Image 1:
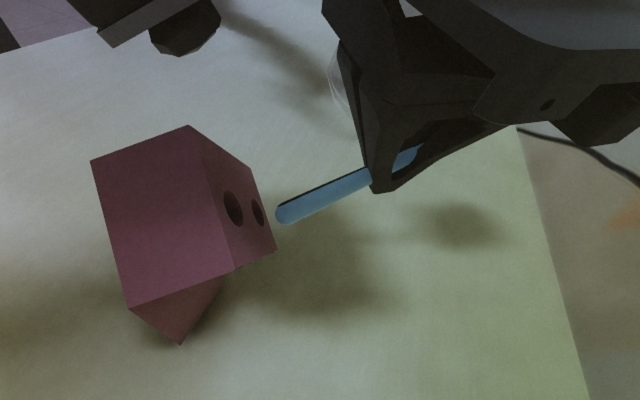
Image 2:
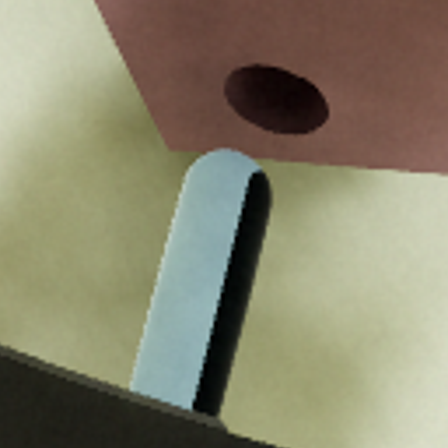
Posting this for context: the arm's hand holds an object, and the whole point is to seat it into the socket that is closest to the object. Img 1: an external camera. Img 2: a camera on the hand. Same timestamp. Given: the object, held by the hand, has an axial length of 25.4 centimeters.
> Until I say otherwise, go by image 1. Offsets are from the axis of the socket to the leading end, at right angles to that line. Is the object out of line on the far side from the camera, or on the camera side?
On the far side from the camera, 5.1 mm.
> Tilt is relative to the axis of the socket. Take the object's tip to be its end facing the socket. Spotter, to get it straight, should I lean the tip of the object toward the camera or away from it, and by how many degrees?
Toward the camera, 8°
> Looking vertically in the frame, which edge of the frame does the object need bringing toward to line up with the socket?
The top edge
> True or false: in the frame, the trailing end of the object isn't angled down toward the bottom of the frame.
True
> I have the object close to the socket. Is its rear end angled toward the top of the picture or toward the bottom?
Top
